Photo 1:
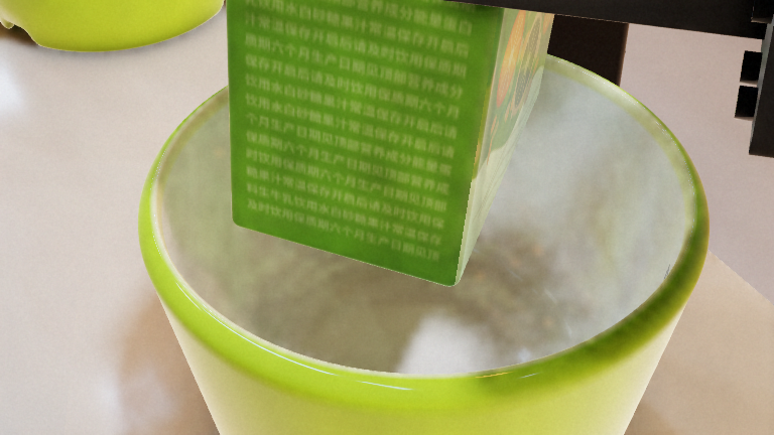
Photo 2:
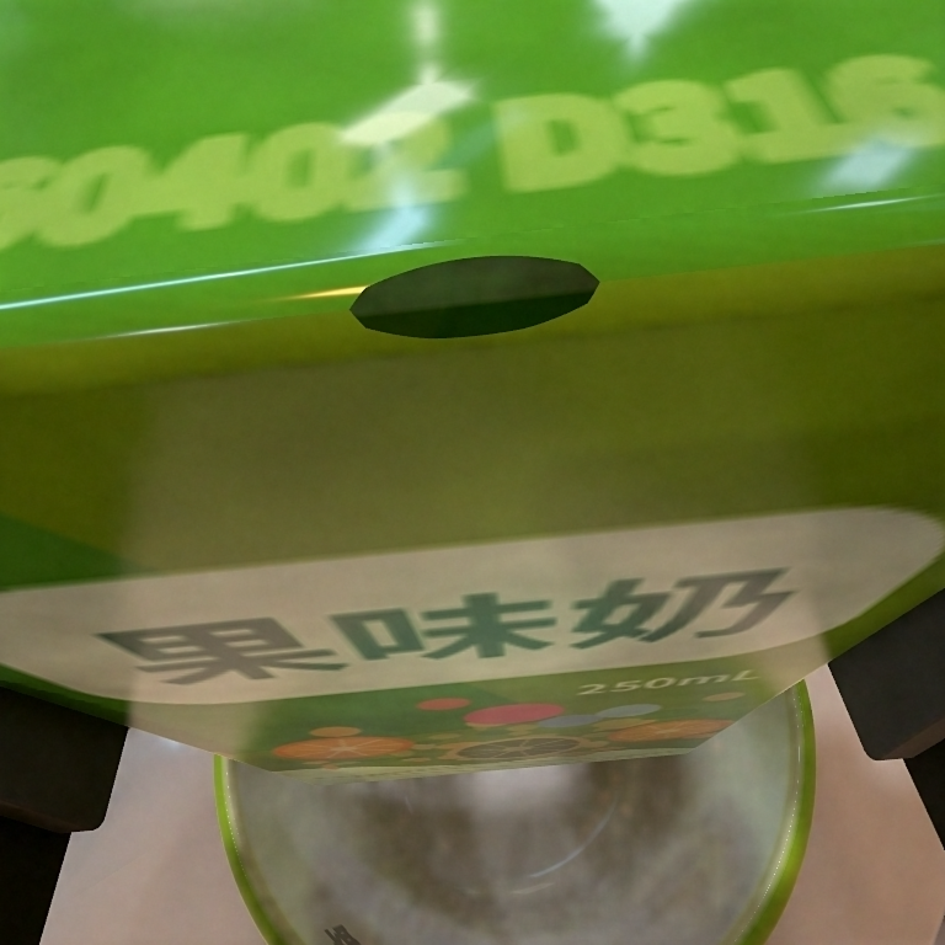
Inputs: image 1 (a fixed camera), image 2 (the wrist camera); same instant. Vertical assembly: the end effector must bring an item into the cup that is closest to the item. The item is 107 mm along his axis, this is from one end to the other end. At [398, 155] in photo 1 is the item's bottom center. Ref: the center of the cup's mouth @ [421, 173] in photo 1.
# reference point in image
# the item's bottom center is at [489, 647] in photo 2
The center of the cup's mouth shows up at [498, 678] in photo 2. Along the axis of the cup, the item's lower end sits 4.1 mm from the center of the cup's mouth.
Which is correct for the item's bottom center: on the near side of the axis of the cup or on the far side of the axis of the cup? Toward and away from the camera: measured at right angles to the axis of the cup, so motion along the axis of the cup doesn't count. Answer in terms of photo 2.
Far side

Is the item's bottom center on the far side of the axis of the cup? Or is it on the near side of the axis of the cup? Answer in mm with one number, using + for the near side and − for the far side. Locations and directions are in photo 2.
-4.6

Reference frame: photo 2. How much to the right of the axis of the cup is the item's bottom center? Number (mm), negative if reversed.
-0.2

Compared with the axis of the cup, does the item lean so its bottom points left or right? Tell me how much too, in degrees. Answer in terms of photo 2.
Left, 1°

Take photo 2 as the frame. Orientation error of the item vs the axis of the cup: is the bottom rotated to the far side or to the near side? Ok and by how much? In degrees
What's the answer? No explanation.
Far side, 5°
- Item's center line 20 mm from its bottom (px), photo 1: [407, 68]
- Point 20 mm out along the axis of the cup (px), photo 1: [422, 88]
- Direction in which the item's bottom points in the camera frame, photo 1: [-0.08, 0.76, 0.65]
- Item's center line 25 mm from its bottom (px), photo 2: [480, 602]
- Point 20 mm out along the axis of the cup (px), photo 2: [489, 639]
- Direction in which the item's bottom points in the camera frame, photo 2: [0.08, 0.51, 0.86]
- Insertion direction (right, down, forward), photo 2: [0.11, 0.58, 0.81]
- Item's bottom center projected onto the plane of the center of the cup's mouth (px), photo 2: [491, 655]
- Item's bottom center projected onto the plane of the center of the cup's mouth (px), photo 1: [398, 172]

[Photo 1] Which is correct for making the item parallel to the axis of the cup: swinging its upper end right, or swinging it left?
Left
